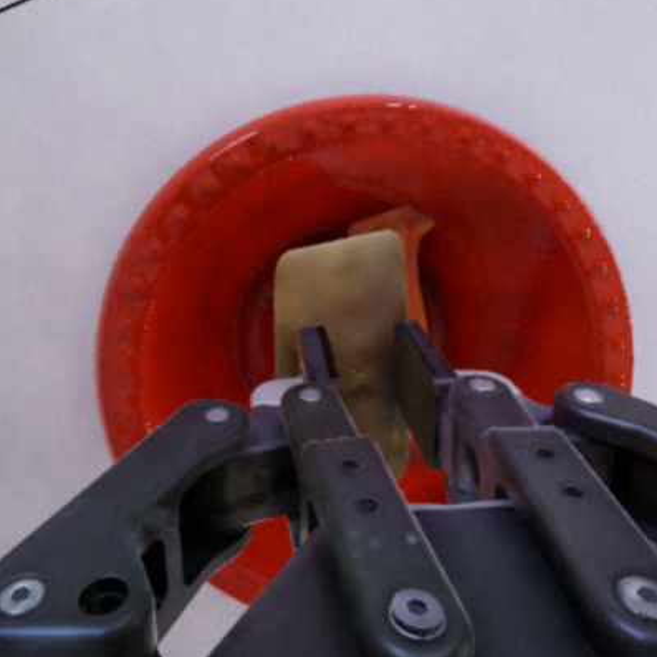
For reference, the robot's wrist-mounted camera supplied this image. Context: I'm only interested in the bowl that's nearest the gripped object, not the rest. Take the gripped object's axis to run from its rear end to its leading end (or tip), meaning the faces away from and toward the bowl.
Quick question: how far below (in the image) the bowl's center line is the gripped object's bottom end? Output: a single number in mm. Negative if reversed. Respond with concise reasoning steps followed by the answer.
Leading end at (340,358), bowl at (375,371)
Gap along the axis ≈ 1.0 mm
Pushed straight in, it lands at (340,357)
Its miss has a component of 14.3 px toward the top of the picture
Scale that way ≈ 3.67 px/mm
Offset = 14.3 / 3.67 = 3.9 mm
Final answer: -3.9
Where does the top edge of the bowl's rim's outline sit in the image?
(378,138)
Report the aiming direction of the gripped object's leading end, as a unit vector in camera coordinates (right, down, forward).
[-0.08, -0.09, 0.99]
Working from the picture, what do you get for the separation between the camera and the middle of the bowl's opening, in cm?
17.8 cm
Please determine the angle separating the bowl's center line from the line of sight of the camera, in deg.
21 deg
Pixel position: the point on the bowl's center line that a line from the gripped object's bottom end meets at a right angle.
(376,372)
